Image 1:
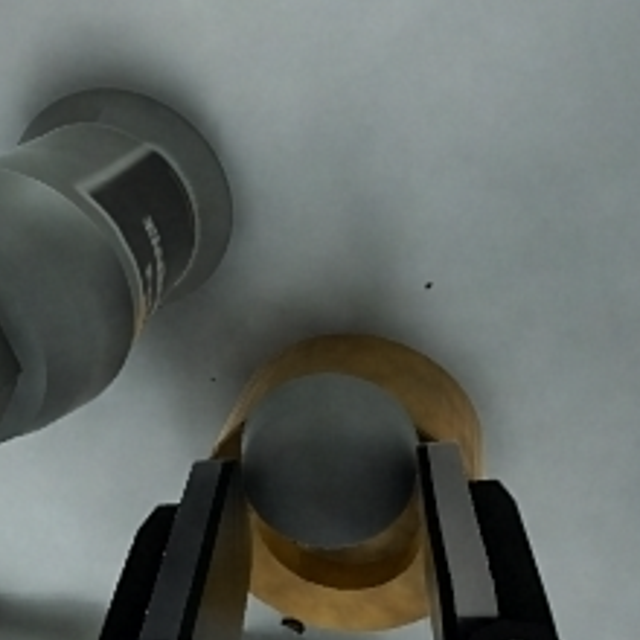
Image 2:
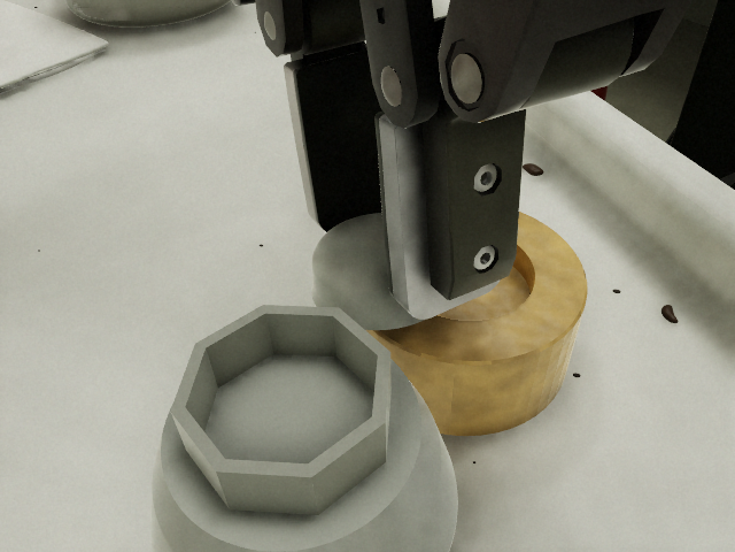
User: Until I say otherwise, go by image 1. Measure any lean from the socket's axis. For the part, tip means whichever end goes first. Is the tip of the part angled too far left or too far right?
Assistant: Too far left
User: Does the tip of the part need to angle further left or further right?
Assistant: Further right
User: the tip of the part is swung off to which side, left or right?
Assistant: left
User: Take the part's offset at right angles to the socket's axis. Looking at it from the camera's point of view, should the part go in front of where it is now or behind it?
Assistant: behind
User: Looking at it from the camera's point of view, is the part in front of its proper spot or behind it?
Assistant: front
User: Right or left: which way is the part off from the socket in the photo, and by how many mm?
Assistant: Left, 5 mm
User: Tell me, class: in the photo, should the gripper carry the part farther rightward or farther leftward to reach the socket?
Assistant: It should carry it farther rightward.
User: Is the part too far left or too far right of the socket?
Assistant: left
